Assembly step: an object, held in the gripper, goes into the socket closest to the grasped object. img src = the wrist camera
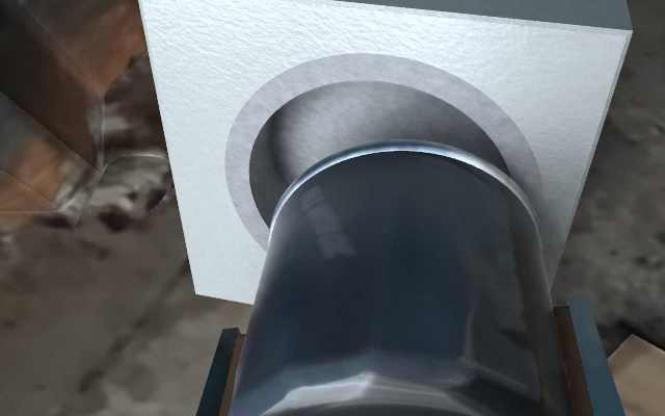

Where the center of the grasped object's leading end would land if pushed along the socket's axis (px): [406, 227]
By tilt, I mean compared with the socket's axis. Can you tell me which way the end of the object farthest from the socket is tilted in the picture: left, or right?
Right
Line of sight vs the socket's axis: 40.8°
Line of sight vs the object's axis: 42.3°
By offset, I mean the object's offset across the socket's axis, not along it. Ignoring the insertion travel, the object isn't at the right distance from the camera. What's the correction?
Bring it closer to the camera.
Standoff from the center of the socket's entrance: 7.3 mm
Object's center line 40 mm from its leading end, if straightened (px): [374, 375]
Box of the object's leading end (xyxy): [273, 135, 538, 333]
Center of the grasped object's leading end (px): [402, 246]
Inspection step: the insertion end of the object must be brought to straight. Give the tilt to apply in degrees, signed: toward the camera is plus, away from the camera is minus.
2.6°
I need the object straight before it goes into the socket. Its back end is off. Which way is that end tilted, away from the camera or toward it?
Toward the camera.
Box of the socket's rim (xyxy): [249, 81, 513, 291]
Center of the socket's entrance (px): [376, 198]
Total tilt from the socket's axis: 7.5°
